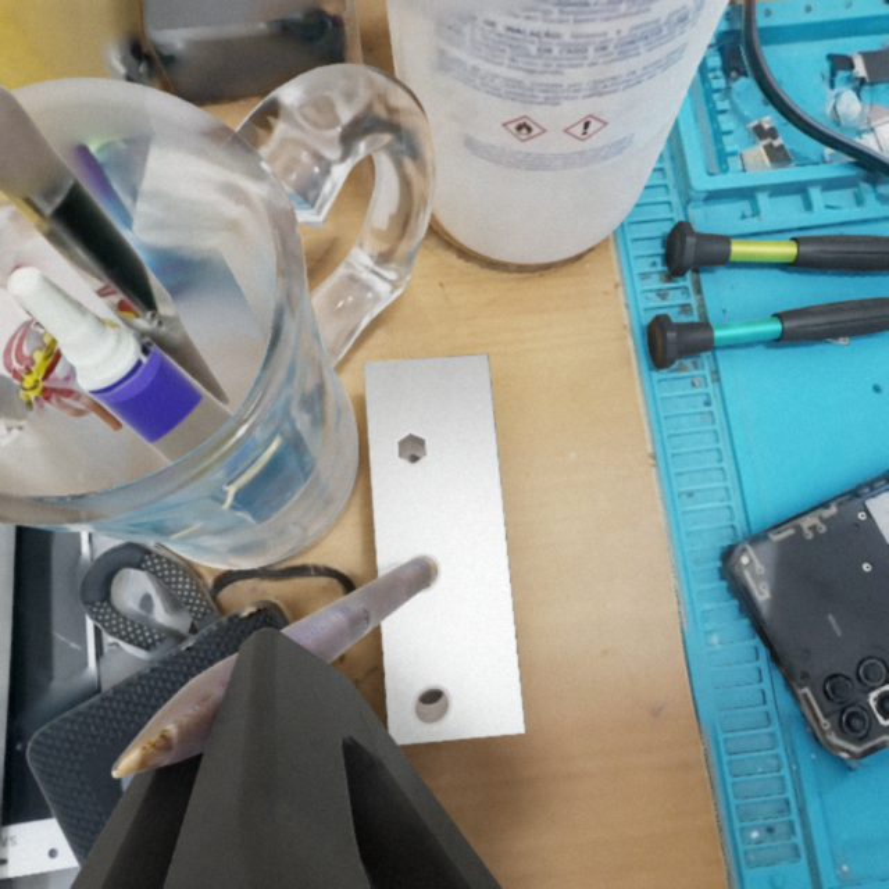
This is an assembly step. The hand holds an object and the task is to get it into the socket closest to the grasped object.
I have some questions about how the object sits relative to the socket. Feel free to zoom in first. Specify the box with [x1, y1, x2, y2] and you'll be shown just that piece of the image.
[340, 510, 480, 650]
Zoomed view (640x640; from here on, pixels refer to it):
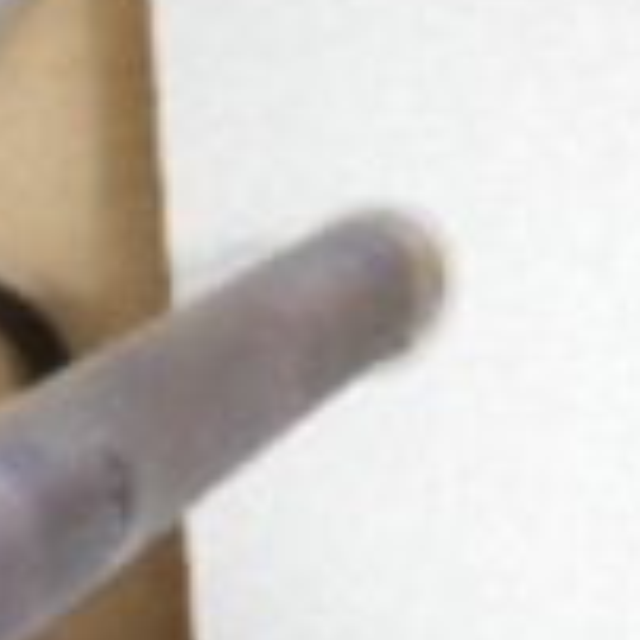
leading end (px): [374, 281]
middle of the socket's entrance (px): [371, 290]
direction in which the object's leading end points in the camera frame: [0.16, 0.04, 0.99]
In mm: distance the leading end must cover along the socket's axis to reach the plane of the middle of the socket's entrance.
Can't tell exactly from nearly end-on: probably 7 to 28 mm. A look from the side would settle it.
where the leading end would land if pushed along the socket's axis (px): [373, 287]
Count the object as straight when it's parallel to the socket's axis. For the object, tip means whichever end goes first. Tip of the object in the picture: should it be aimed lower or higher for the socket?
lower
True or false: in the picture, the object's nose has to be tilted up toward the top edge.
False
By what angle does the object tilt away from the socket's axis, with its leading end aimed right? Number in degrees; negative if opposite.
11
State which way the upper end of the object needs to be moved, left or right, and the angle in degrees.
Right, 11 degrees
